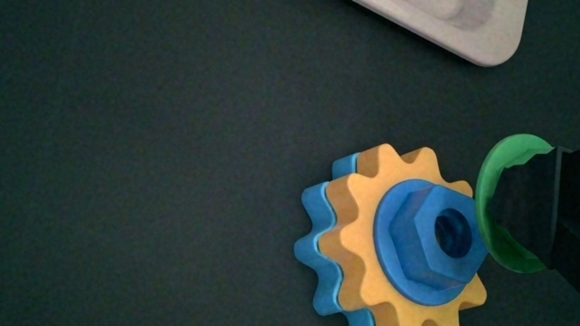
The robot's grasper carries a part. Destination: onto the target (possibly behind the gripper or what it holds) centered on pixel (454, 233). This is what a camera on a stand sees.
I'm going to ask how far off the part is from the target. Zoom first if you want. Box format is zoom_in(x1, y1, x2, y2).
zoom_in(300, 46, 580, 326)
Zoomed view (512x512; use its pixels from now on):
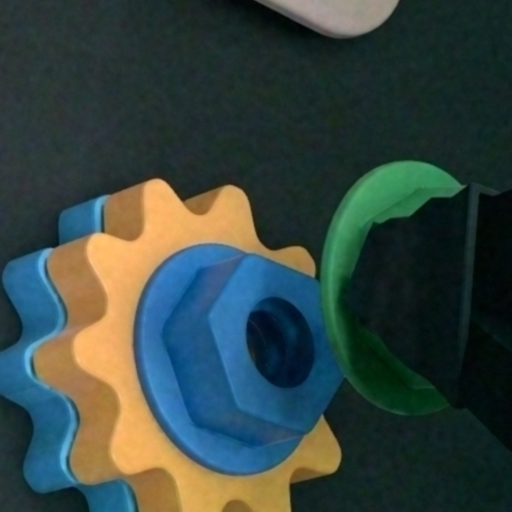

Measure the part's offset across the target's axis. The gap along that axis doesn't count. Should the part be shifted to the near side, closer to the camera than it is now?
Yes

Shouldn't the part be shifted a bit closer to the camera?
Yes

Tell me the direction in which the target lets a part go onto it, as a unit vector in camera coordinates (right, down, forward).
[-0.61, 0.24, 0.75]

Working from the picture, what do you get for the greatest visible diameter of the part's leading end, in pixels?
253 px

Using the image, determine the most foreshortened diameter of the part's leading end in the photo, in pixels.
169 px

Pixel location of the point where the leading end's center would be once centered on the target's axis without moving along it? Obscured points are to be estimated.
[403, 307]

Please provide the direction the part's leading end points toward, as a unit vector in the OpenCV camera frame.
[-0.64, 0.04, 0.77]

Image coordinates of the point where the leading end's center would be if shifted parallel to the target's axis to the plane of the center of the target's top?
[283, 324]

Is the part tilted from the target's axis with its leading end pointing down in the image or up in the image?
up

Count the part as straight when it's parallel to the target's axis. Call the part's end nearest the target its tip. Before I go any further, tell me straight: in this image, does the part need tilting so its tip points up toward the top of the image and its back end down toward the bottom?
No

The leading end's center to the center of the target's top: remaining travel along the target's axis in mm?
23.6 mm

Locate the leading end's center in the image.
[404, 287]

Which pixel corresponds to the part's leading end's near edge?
[318, 312]

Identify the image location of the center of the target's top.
[281, 342]
